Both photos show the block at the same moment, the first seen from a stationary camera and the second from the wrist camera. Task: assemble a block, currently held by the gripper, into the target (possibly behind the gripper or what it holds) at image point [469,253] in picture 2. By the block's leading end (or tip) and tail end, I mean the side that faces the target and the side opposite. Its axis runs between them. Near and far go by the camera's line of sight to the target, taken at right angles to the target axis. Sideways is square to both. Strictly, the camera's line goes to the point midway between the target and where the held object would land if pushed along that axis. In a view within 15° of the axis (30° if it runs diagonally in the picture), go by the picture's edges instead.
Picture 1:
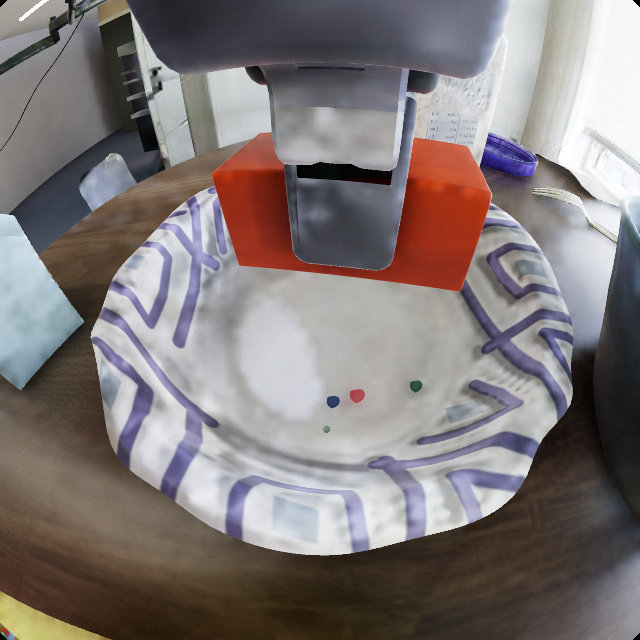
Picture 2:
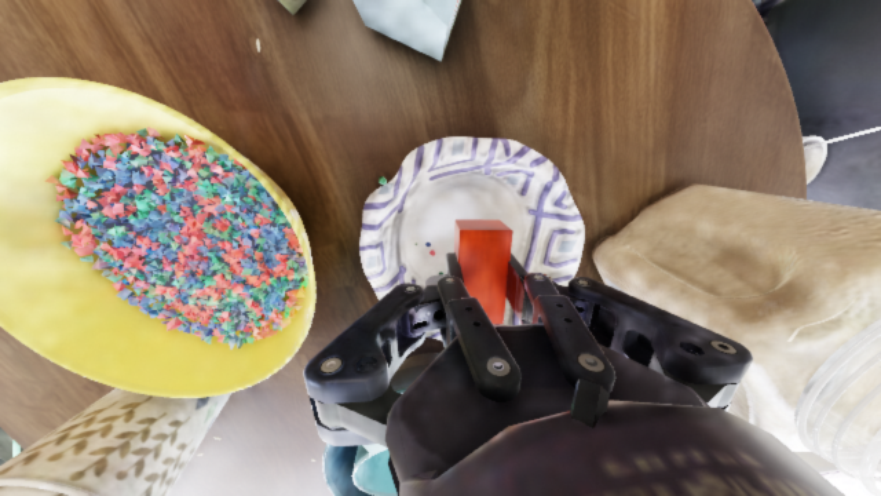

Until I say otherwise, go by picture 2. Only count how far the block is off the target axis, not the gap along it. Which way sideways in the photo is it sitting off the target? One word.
right
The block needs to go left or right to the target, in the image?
Left
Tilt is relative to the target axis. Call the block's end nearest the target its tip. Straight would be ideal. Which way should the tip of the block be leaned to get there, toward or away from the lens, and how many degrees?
Toward the lens, 3°
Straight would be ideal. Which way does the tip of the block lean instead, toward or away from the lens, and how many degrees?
Away from the lens, 3°
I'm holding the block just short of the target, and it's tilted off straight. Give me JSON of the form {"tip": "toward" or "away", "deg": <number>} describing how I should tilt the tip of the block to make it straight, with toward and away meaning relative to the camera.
{"tip": "toward", "deg": 3}
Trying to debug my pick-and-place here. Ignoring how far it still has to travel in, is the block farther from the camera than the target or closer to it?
Farther
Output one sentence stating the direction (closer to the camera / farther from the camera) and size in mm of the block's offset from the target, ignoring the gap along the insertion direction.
The block is 5.6 mm farther from the camera.
